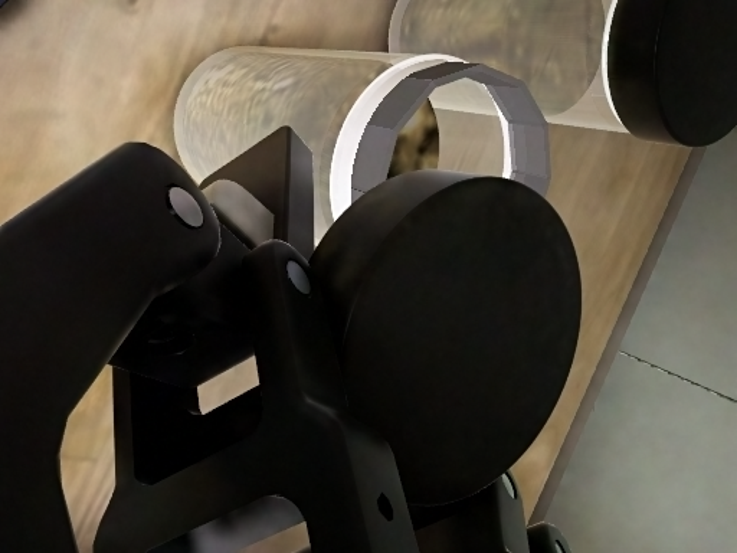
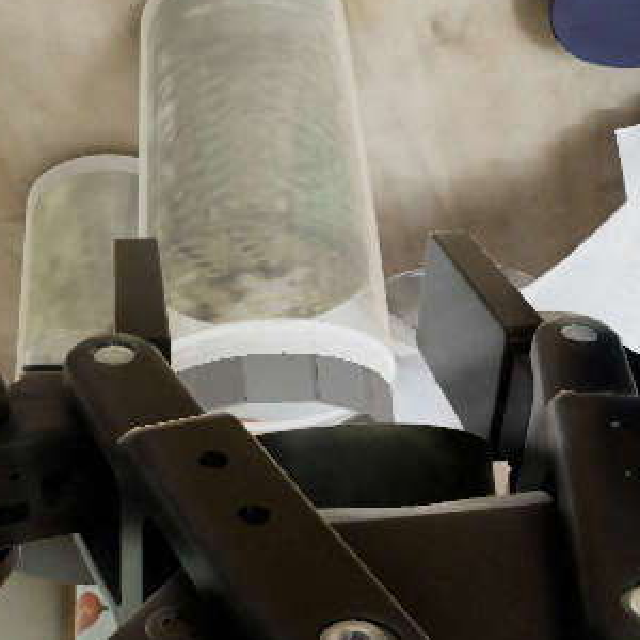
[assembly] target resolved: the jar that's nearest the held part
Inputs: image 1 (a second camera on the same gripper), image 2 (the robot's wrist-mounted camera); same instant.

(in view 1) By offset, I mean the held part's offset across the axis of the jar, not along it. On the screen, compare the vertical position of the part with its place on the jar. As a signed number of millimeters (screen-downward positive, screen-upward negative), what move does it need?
-26 mm

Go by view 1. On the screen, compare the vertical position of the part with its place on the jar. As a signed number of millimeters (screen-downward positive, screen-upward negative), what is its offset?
+26 mm

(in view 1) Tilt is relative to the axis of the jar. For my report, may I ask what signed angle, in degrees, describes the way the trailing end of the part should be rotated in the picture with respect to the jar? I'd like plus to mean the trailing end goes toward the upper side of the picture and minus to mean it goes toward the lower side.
-5°

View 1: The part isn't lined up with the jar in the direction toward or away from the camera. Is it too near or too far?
Too near
